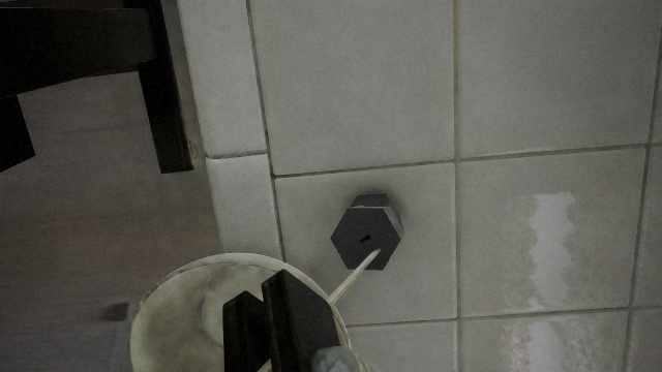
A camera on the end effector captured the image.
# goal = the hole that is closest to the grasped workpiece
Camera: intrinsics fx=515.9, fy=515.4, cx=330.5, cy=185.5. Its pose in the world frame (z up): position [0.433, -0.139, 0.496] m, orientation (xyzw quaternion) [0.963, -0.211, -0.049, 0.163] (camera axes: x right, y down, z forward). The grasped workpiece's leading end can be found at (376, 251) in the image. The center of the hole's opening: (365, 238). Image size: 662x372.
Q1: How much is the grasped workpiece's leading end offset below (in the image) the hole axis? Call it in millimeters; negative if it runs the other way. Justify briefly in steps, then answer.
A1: Leading end at (376, 251), hole at (365, 238)
Gap along the axis ≈ 5.0 mm
Pushed straight in, it lands at (377, 250)
Its miss has a component of 11.5 px toward the bottom of the picture
Scale that way ≈ 1.99 px/mm
Offset = 11.5 / 1.99 = 5.8 mm
Final answer: 5.8

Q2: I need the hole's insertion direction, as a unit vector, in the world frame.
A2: [0.00, -0.38, -0.93]

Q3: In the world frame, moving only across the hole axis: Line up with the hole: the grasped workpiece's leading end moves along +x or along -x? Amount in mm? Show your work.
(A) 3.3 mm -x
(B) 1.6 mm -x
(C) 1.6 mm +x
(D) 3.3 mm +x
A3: Move right ≈ -6.0 mm, along [0.92, -0.36, 0.15]
Move toward the bottom of the picture ≈ -5.8 mm, along [-0.39, -0.85, 0.35]
x: -6.0 × 0.92 + -5.8 × -0.39 = -3.3 mm
Final answer: A

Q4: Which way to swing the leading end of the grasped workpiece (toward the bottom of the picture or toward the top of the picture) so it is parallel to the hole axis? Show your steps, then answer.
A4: Leading end at (376, 251)
50 mm back along its center line: (355, 273)
If it were straight, that would be at (363, 265)
The difference has a component of 8.4 px toward the bottom of the picture
At about 2.52 px/mm, that's 8.4 / 2.52 = 3.3 mm
Its back end leans asin(3.3 / 50) = 4° that way, so its leading end points toward the top of the picture
Final answer: down

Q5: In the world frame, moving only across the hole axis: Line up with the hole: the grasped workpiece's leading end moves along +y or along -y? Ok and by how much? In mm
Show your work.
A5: Move right ≈ -6.0 mm, along [0.92, -0.36, 0.15]
Move toward the bottom of the picture ≈ -5.8 mm, along [-0.39, -0.85, 0.35]
y: -6.0 × -0.36 + -5.8 × -0.85 = 7.1 mm
Final answer: +y, 7.1 mm

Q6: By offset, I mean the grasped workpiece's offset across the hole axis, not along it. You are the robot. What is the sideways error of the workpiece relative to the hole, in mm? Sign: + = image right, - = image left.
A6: +6.0 mm

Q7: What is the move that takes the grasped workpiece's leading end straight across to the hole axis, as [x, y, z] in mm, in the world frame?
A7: [-3.3, 7.1, -2.9]

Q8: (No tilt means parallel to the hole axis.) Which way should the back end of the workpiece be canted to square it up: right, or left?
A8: It should be canted right.
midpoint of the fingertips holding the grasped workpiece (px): (278, 303)
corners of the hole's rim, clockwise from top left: (359, 239), (368, 234), (370, 238), (361, 243)
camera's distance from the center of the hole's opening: 26.2 cm
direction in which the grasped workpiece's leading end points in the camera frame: [0.25, -0.05, 0.97]
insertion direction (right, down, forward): [0.18, 0.02, 0.98]
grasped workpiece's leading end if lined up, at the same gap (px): (363, 239)
